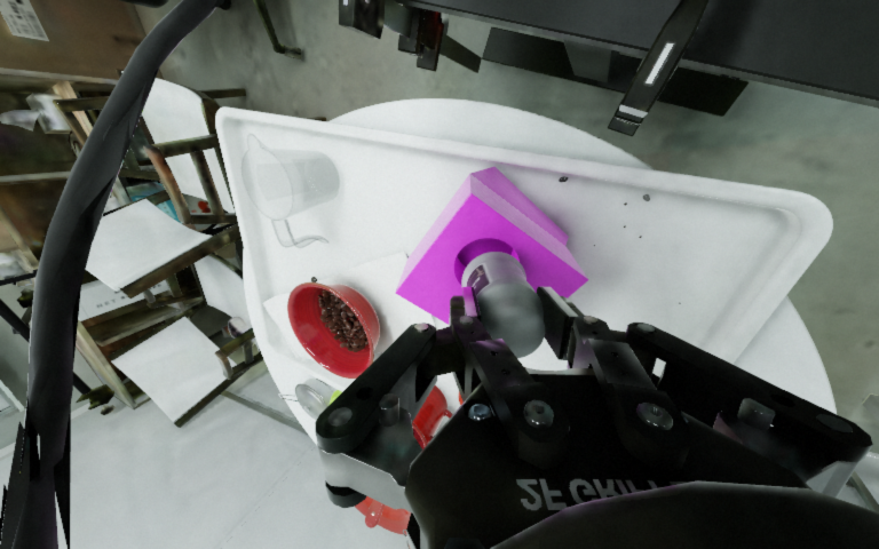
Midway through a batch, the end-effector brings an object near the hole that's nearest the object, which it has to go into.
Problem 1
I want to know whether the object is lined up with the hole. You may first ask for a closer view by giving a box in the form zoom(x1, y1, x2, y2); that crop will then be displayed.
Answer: zoom(390, 170, 610, 390)
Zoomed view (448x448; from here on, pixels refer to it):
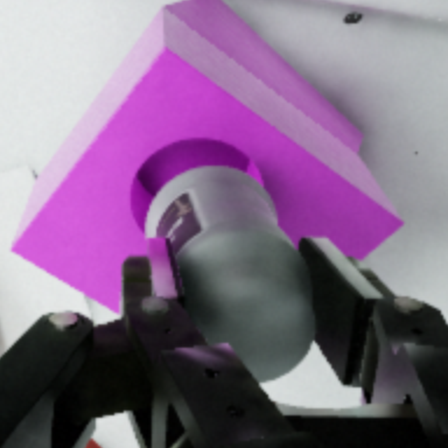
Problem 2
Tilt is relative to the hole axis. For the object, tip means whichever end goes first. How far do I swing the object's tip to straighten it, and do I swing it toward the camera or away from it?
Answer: 10°, toward the camera
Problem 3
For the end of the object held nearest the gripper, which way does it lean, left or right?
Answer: right
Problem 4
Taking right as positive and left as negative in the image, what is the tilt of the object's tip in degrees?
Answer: -5°
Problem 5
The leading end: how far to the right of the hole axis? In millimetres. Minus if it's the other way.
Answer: 3.4
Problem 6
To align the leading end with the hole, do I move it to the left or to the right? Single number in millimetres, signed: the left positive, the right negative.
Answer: 3.4
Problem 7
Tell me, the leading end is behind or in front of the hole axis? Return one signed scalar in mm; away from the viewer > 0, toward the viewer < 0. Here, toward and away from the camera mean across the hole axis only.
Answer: 4.3
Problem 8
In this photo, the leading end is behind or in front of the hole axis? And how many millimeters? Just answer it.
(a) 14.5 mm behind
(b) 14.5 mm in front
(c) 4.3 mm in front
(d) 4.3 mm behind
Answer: d
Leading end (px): (210, 226)
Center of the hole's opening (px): (196, 199)
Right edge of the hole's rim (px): (263, 189)
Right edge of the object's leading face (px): (275, 216)
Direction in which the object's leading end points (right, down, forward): [0.02, -0.34, 0.94]
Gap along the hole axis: 12.7 mm
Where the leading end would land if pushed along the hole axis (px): (207, 208)
